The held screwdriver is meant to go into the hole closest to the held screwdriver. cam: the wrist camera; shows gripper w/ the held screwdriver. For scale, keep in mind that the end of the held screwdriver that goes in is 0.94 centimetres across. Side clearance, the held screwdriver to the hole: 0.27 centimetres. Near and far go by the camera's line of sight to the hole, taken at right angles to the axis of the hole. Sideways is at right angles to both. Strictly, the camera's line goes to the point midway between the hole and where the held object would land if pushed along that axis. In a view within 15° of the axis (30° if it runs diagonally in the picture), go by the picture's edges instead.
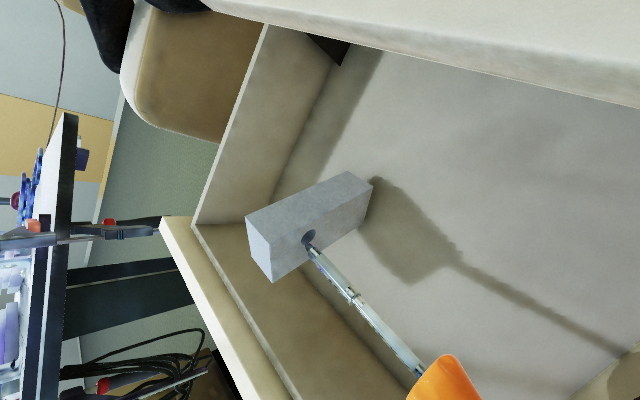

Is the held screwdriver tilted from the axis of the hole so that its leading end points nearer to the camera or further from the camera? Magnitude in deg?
Further, 12 degrees
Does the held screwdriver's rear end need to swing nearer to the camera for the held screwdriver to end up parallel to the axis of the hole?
No
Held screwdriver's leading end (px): (305, 243)
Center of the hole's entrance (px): (308, 237)
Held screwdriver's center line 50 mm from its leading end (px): (347, 290)
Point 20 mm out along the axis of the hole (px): (325, 253)
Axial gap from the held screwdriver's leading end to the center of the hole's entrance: 2.6 mm
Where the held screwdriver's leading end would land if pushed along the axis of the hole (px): (302, 241)
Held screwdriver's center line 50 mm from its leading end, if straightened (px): (354, 291)
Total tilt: 13 degrees
